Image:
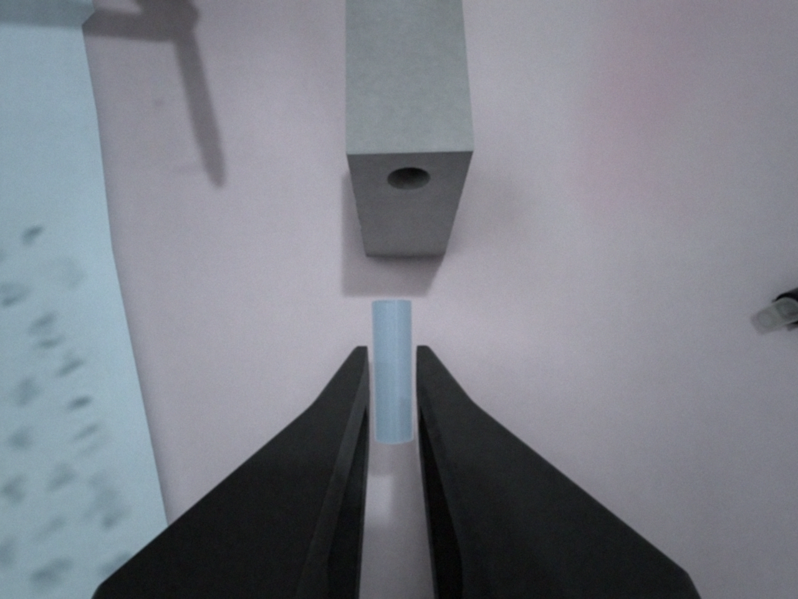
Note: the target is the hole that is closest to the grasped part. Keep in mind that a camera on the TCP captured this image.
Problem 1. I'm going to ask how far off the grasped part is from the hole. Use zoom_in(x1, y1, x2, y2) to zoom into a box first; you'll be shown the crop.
zoom_in(230, 130, 590, 490)
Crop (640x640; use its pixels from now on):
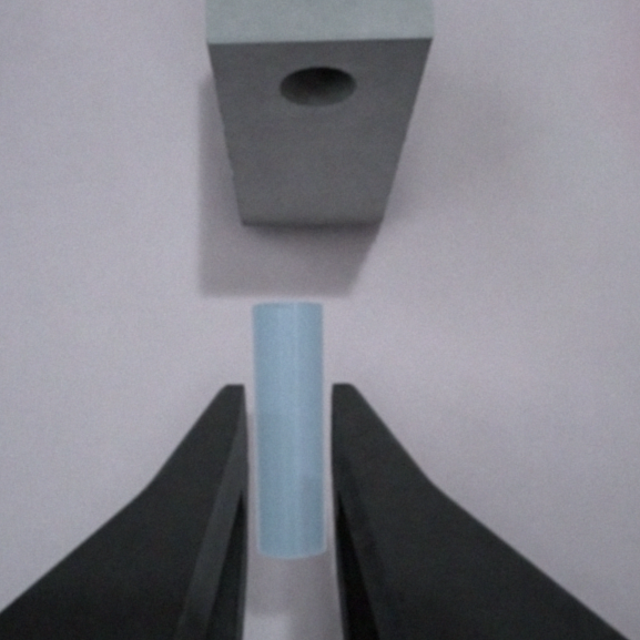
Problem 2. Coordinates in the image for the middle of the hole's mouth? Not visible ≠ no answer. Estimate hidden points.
(317, 87)
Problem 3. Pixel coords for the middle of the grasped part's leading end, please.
(286, 301)
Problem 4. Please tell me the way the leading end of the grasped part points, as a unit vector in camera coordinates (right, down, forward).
[-0.02, -1.00, 0.09]
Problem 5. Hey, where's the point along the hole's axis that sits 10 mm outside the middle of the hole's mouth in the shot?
(320, 154)
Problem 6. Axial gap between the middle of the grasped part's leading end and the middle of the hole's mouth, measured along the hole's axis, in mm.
28 mm
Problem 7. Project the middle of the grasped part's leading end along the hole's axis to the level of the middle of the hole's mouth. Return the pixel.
(281, 119)
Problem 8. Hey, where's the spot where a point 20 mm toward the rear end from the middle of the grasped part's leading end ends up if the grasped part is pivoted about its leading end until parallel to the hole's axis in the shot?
(291, 448)
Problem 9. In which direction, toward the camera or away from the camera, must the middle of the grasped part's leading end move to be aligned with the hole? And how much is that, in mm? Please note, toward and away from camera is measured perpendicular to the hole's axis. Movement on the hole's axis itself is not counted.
9 mm toward
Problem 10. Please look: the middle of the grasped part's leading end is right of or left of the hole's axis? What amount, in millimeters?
5 mm left
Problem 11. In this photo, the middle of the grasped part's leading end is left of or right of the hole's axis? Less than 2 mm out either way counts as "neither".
left
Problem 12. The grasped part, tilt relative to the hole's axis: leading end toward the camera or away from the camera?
toward
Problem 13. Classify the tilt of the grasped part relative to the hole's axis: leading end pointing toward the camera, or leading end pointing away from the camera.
toward
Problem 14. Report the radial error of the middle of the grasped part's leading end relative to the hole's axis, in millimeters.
10
